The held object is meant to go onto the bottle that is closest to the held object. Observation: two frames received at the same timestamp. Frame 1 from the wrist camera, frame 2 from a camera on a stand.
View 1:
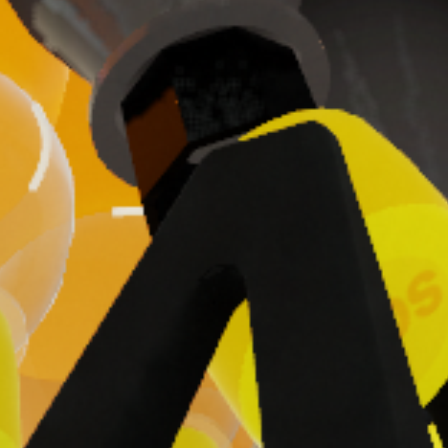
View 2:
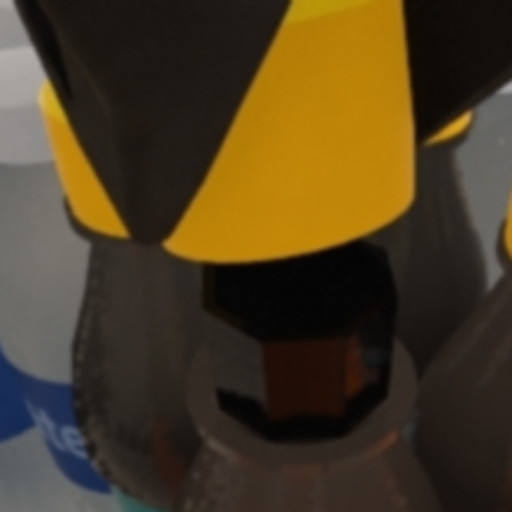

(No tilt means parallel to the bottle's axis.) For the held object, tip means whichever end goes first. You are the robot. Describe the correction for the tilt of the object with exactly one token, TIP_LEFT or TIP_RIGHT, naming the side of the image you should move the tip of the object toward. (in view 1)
TIP_RIGHT

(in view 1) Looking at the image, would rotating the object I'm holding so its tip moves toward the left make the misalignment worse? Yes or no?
Yes

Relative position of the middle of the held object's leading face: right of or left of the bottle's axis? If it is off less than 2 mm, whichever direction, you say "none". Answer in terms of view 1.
Right

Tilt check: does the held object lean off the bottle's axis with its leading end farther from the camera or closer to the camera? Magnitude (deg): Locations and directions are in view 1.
6 degrees farther

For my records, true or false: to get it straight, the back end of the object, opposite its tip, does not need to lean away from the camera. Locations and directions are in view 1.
False

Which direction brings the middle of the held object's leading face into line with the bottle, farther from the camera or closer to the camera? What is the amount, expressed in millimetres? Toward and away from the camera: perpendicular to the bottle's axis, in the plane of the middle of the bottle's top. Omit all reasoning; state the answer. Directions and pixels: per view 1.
0.6 mm farther
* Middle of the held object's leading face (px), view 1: (284, 225)
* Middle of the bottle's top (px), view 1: (242, 195)
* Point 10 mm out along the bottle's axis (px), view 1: (264, 268)
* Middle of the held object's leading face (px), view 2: (285, 210)
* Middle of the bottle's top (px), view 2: (297, 278)
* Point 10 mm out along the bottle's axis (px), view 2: (294, 193)
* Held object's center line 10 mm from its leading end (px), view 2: (267, 107)
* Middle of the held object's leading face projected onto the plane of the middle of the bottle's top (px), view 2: (288, 262)
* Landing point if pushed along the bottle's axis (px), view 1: (269, 181)

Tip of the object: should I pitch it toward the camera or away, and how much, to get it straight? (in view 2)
Away, 13°
